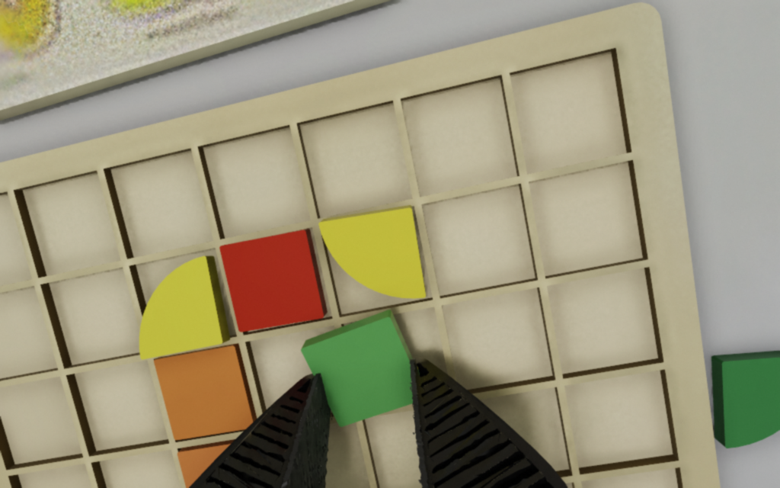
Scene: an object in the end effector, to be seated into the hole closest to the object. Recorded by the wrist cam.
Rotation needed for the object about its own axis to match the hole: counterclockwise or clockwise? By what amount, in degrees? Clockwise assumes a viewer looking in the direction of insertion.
clockwise, 10°
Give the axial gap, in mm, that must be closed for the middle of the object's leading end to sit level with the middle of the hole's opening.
6.3 mm
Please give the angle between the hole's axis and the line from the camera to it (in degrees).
21°
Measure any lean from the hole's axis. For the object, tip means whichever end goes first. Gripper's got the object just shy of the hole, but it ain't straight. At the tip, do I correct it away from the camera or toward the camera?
Away
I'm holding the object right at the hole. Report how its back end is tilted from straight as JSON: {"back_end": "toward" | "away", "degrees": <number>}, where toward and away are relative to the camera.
{"back_end": "away", "degrees": 8}
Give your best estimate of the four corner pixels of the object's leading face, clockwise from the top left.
[304, 340], [390, 308], [426, 388], [342, 416]
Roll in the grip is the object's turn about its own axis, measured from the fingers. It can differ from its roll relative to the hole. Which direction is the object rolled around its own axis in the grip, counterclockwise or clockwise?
counterclockwise
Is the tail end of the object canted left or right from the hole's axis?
right
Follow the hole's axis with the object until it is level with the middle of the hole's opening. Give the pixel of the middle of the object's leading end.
[368, 356]
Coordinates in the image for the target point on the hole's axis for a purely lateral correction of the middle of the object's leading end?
[395, 368]
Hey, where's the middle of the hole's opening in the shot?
[396, 360]
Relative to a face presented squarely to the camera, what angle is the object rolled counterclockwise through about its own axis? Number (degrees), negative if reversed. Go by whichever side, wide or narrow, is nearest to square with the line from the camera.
34
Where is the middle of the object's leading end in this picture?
[365, 364]
